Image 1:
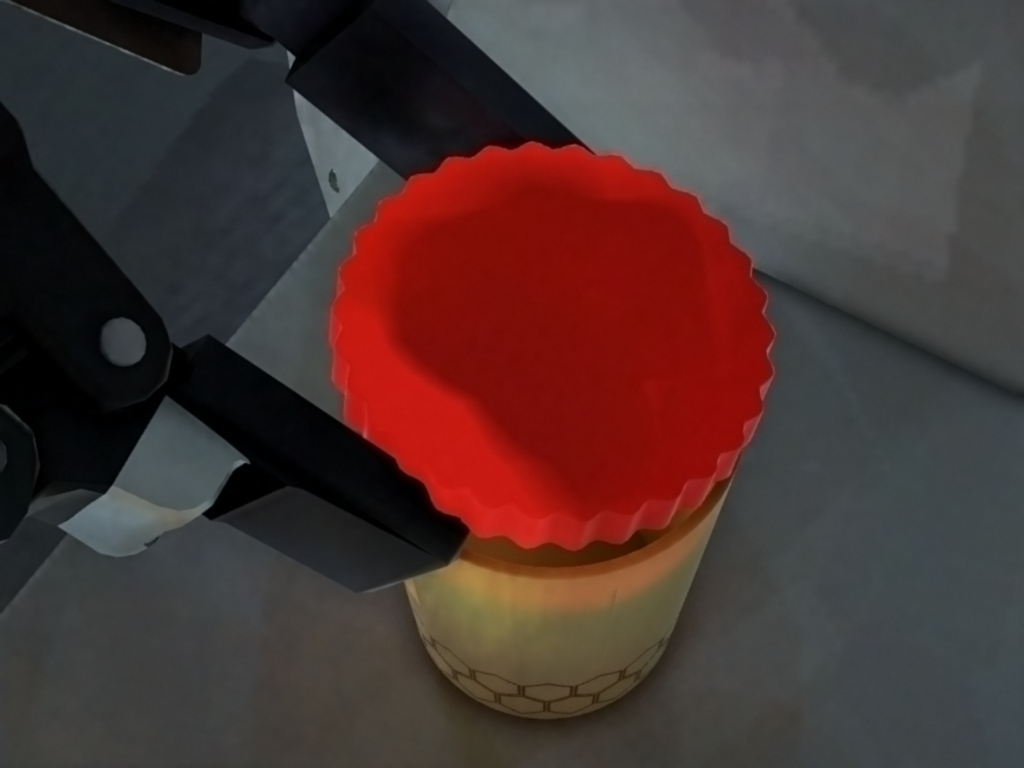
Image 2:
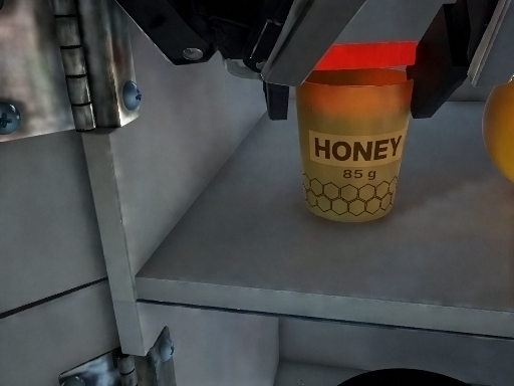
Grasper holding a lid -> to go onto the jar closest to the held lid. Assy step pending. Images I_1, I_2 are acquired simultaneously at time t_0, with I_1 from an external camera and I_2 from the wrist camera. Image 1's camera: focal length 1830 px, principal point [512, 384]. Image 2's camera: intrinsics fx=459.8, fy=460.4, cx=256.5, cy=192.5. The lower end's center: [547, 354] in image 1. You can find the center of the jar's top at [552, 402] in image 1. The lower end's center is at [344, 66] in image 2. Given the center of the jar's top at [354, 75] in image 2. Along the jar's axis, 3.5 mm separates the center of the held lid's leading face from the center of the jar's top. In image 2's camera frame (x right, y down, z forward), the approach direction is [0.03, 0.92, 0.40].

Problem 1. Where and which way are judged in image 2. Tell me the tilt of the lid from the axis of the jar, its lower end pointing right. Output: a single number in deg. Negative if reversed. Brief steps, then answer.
Lower end at [344, 66]
10 mm back along its center line: [345, 38]
If it were straight, that would be at [346, 38]
The difference has a component of 0.9 px left
At about 2.81 px/mm, that's 0.9 / 2.81 = 0.3 mm
Its tail end leans asin(0.3 / 10) = 2° that way, so its lower end points right
Answer: 2

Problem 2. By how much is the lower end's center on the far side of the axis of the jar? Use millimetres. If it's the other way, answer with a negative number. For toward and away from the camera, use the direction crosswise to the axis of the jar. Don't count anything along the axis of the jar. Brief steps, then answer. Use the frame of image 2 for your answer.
Image 2: lower end at [344, 66], jar at [354, 75]
Image 1: lower end at [547, 354], jar at [552, 402]
Let g be the gap along the axis, d the offset away from image 2's camera, and s the offset to the right in image 2
s ≈ -3.5 mm
In image 2 it looks 3.1 mm out along the axis: 0.99 g + 0.16 d = 3.1
In image 1 it looks -0.7 mm across the axis (right is positive): 0.88 d - 0.47 s = -0.7
Solving: g = 3.6 mm, d = -2.7 mm
Answer: -2.7

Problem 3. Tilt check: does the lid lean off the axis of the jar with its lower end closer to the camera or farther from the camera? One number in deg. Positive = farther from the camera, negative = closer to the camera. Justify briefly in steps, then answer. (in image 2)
If it were straight, the lid would be seen about 82° from end-on
It's seen about 88° from end-on
Its tail end leans 88 - 82 = 6° farther from the camera, so its lower end points closer to the camera
Answer: -6

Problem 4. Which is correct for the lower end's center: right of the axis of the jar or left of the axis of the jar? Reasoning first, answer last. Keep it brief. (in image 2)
Lower end at [344, 66], jar at [354, 75]
Gap along the axis ≈ 3.5 mm
Pushed straight on, it lands at [344, 76]
Its miss has a component of 9.5 px left
Scale that way ≈ 2.72 px/mm
Offset = 9.5 / 2.72 = 3.5 mm
Answer: Left
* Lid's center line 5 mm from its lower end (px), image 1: [553, 331]
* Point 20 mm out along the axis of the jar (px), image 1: [555, 304]
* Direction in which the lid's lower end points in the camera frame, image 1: [-0.11, 0.50, 0.86]
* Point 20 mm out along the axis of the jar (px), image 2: [356, 18]
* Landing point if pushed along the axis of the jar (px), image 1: [547, 370]
